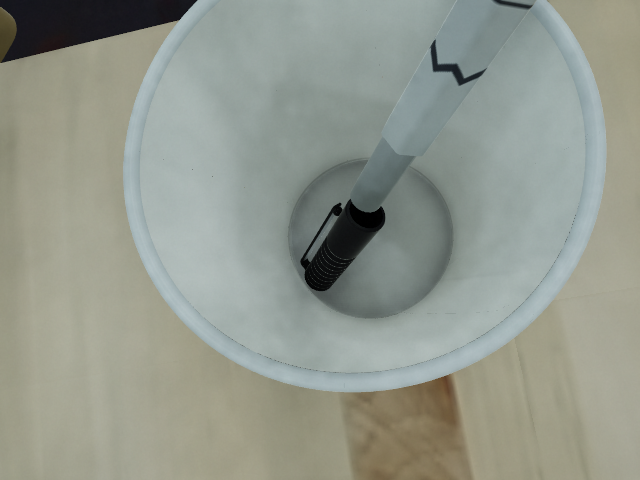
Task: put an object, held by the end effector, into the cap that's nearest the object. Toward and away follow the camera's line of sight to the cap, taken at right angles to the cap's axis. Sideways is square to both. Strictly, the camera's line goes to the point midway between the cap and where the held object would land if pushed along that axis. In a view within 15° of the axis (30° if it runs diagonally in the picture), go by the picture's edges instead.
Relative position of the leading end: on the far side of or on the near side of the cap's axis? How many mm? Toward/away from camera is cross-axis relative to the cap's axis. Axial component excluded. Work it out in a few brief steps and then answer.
Leading end at (366, 197), cap at (366, 212)
Gap along the axis ≈ 9.6 mm
Pushed straight in, it lands at (353, 216)
Its miss has a component of 10.2 px to the near side
Scale that way ≈ 2.74 px/mm
Offset = 10.2 / 2.74 = 3.7 mm
=> 3.7 mm to the near side
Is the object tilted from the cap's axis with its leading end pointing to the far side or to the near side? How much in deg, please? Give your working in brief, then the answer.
If it were straight, the object would be seen about 41° from end-on
It's seen about 37° from end-on
Its back end leans 41 - 37 = 4° to the near side, so its leading end points to the far side
=> 4 degrees to the far side
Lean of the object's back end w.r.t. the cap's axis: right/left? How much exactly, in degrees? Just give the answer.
1 degree left
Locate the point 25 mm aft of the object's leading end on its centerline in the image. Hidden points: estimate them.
(402, 140)
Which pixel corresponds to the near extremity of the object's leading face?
(358, 208)
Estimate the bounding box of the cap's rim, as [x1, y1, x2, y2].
[349, 197, 382, 228]
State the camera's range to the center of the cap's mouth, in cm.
14.1 cm
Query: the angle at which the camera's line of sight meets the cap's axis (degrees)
40
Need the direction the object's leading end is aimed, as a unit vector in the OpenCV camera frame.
[-0.25, 0.43, 0.87]
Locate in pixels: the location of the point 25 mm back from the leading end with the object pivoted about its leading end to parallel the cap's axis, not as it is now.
(408, 137)
